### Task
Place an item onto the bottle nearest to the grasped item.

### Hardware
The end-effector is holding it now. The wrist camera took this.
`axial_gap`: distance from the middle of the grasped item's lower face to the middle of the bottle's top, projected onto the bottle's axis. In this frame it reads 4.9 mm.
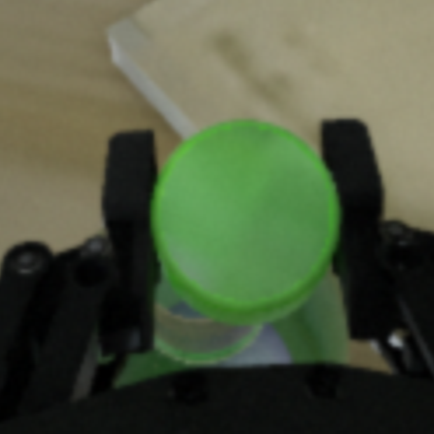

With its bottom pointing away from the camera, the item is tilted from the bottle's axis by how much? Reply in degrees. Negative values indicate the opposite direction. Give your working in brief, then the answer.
If it were straight, the item would be seen about 19° from end-on
It's seen about 10° from end-on
Its top leans 19 - 10 = 9° closer to the camera, so its bottom points farther from the camera
Final answer: +9
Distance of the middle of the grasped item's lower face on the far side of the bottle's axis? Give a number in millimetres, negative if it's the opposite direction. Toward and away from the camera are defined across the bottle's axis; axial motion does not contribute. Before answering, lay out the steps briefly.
Bottom at (243, 230), bottle at (199, 253)
Gap along the axis ≈ 4.9 mm
Pushed straight on, it lands at (243, 239)
Its miss has a component of 10.9 px farther from the camera
Scale that way ≈ 5.79 px/mm
Offset = 10.9 / 5.79 = 1.9 mm
Final answer: +1.9
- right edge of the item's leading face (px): (332, 224)
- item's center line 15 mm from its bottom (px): (242, 212)
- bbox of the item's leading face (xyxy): [155, 142, 332, 325]
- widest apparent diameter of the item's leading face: 184 px
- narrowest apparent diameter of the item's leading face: 176 px
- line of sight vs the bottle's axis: 18°
